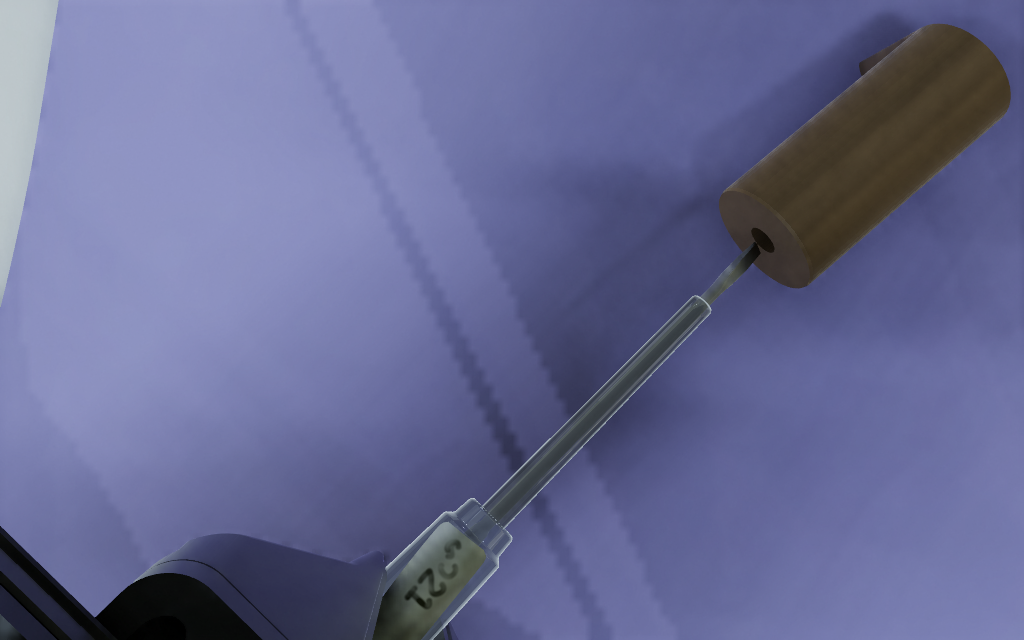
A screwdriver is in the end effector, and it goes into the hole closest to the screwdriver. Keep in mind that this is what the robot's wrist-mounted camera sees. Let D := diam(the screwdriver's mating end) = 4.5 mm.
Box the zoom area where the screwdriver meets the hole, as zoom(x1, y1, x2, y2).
zoom(600, 180, 800, 380)
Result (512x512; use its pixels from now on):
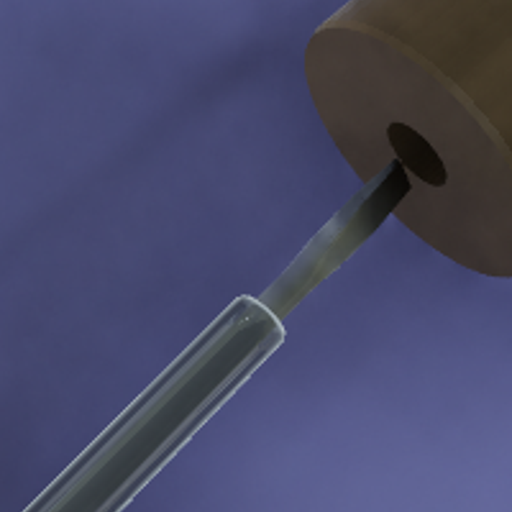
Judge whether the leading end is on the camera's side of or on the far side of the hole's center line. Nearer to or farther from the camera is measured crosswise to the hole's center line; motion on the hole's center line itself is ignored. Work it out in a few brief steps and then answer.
Leading end at (403, 173), hole at (416, 154)
Gap along the axis ≈ 3.1 mm
Pushed straight in, it lands at (435, 145)
Its miss has a component of 20.1 px towards the camera
Scale that way ≈ 5.73 px/mm
Offset = 20.1 / 5.73 = 3.5 mm
Answer: Camera's side
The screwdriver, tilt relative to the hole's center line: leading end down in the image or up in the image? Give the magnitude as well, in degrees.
5 deg up
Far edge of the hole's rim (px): (404, 164)
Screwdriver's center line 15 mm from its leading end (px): (257, 322)
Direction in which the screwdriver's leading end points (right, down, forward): [0.71, -0.69, 0.16]
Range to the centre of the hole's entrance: 17.9 cm
